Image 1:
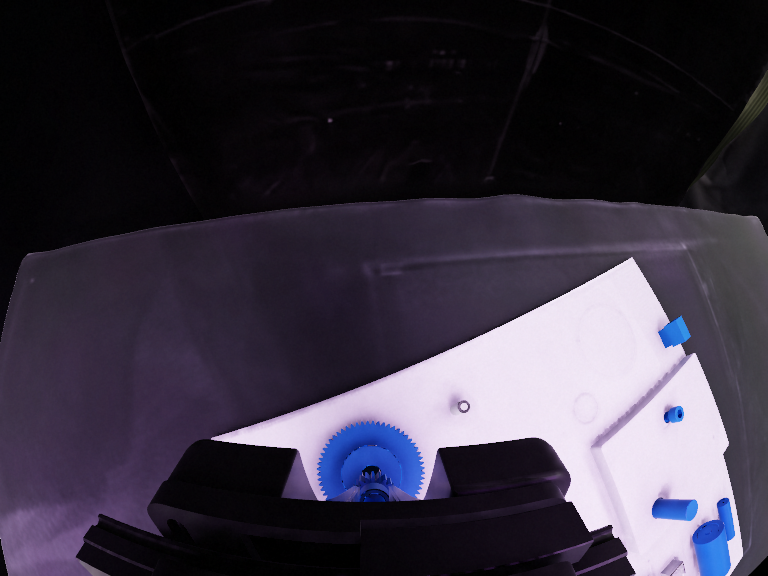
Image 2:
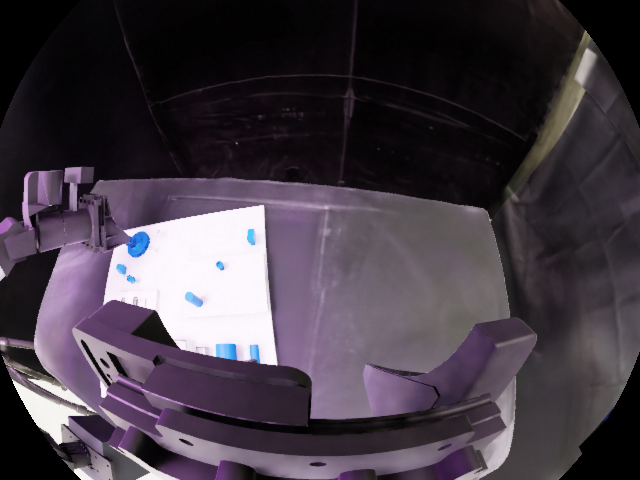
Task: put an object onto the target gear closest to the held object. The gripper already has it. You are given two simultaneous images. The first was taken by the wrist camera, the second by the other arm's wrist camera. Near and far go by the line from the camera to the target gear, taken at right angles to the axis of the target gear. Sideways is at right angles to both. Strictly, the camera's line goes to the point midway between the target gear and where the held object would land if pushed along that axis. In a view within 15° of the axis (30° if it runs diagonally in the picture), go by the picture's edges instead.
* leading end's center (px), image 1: (373, 490)
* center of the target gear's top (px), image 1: (371, 474)
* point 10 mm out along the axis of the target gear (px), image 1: (372, 476)
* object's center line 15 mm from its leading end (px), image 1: (374, 499)
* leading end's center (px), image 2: (131, 242)
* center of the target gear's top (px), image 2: (134, 240)
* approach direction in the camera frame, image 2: [-0.02, 0.50, 0.87]
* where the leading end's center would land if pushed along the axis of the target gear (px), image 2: (133, 243)
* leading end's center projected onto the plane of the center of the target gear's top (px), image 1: (373, 488)

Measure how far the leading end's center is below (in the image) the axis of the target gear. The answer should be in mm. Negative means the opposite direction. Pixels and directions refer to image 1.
8.0

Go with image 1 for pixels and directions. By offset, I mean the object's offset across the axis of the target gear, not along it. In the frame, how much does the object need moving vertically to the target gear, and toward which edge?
8.0 mm, toward the top edge

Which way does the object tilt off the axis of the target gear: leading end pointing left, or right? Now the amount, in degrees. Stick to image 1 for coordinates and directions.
right, 1°

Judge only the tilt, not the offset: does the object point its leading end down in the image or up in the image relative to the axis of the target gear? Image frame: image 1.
up

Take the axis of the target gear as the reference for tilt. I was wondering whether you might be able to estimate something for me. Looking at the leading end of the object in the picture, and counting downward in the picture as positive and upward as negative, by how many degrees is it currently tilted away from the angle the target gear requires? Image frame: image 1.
-10°

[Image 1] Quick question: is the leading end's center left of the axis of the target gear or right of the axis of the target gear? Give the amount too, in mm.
right, 0.9 mm

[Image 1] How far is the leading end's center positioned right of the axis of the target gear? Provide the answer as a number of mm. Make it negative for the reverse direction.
0.9
